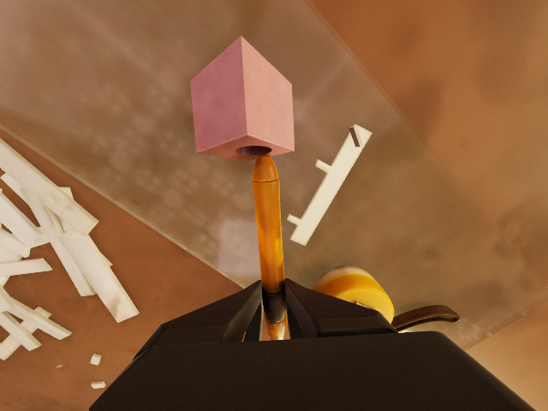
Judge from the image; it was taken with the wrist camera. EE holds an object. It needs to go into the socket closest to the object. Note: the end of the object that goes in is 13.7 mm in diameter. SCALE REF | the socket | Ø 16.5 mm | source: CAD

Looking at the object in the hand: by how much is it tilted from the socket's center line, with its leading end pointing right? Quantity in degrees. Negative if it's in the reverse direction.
-1

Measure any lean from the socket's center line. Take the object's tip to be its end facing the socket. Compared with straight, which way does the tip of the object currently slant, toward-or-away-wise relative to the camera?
Toward the camera

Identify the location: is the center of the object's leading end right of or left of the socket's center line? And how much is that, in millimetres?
4.6 mm right

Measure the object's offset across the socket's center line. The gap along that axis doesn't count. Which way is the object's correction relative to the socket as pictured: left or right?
Left

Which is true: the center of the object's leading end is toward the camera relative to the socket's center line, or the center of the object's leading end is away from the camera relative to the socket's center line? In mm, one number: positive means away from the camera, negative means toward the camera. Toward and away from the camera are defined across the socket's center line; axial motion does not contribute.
5.0

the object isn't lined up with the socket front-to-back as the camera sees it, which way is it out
back, away from the camera

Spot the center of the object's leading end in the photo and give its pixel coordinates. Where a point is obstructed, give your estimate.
(263, 156)

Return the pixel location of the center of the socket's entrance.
(253, 151)

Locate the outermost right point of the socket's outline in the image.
(272, 150)

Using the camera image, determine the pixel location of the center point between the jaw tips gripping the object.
(273, 288)

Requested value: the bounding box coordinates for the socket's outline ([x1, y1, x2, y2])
[235, 145, 271, 155]

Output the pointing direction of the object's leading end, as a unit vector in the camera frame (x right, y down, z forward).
[-0.06, -0.95, -0.32]

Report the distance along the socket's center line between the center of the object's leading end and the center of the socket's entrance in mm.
1.5 mm

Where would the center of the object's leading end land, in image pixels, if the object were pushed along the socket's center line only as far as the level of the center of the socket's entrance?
(263, 153)

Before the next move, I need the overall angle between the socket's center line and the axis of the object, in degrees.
14
